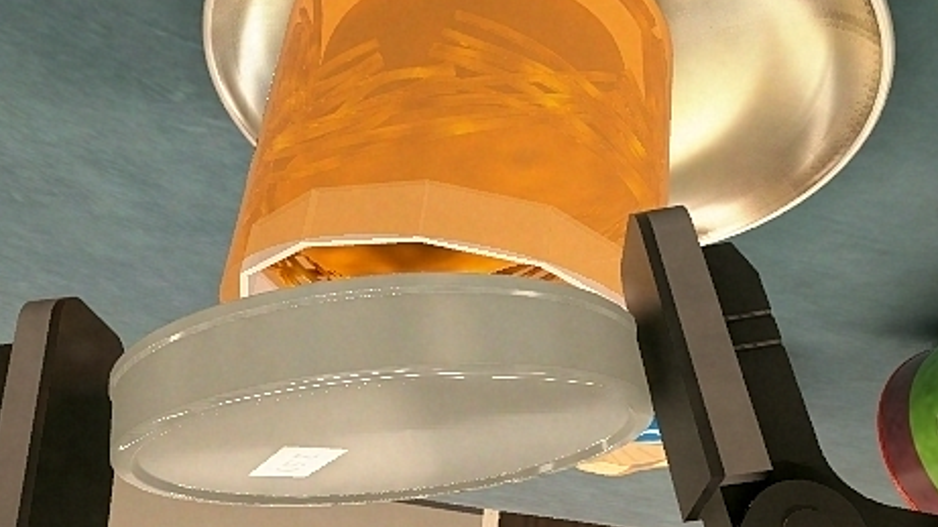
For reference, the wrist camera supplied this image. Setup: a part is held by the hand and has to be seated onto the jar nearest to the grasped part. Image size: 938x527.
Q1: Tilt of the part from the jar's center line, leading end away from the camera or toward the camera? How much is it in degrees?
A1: 1° toward
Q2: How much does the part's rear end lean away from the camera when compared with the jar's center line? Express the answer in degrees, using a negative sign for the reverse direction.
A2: 1
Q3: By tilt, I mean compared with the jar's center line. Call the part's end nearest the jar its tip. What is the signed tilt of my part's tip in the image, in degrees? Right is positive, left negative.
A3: -15°
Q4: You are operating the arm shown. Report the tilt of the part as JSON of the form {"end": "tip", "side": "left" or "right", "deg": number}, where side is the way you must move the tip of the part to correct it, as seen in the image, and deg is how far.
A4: {"end": "tip", "side": "right", "deg": 15}
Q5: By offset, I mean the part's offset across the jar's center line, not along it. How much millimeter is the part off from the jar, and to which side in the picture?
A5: 8.8 mm to the left
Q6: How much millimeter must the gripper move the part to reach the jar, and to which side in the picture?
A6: 8.8 mm to the right
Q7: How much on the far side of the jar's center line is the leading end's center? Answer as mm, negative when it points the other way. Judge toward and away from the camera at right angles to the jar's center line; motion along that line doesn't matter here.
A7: -17.7
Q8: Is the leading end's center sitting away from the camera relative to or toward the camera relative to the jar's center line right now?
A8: toward
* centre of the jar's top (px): (434, 336)
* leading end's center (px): (376, 379)
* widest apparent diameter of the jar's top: 414 px
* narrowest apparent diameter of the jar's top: 153 px
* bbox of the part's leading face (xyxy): [110, 271, 639, 443]
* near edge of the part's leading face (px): (386, 272)
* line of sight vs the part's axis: 73°
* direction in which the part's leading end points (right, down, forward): [-0.08, -0.91, 0.40]
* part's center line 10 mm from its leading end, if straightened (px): (366, 438)
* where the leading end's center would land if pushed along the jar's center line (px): (393, 291)
